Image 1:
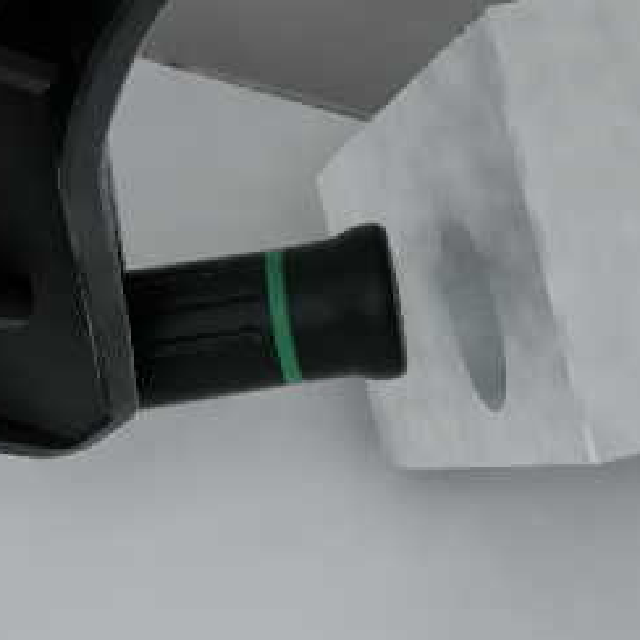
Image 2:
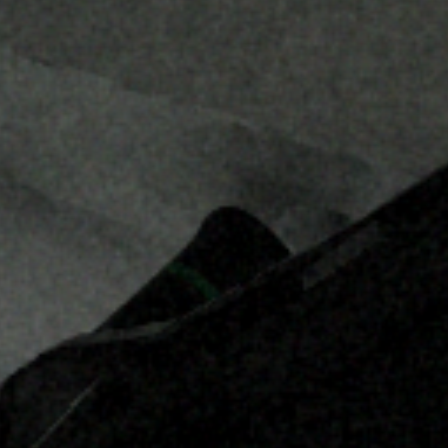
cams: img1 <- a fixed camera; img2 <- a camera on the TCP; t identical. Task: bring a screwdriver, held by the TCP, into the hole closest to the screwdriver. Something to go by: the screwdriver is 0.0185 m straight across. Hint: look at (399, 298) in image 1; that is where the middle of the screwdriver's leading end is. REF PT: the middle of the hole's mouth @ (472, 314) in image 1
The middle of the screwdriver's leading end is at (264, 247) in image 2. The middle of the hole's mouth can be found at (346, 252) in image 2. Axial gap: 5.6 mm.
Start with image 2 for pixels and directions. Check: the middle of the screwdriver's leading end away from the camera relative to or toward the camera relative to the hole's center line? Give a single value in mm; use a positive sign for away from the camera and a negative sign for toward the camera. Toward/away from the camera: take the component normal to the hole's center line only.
0.9
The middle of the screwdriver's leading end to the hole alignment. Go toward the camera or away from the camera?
Toward
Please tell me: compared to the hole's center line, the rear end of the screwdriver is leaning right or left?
Left
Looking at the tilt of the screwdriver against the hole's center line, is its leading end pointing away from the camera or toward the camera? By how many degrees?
Toward, 1 degree
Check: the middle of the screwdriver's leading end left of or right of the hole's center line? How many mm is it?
Left, 11.0 mm
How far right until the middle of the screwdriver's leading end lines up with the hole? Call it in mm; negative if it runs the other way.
11.0
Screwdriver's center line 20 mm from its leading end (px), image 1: (230, 325)
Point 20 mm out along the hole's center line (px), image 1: (300, 355)
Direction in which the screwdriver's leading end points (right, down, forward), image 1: [0.99, -0.15, -0.07]
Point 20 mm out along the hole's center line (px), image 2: (283, 362)
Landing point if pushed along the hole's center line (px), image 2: (281, 217)
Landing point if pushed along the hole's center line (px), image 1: (445, 287)
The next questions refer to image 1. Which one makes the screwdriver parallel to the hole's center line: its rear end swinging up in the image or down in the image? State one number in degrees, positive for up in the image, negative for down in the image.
-5
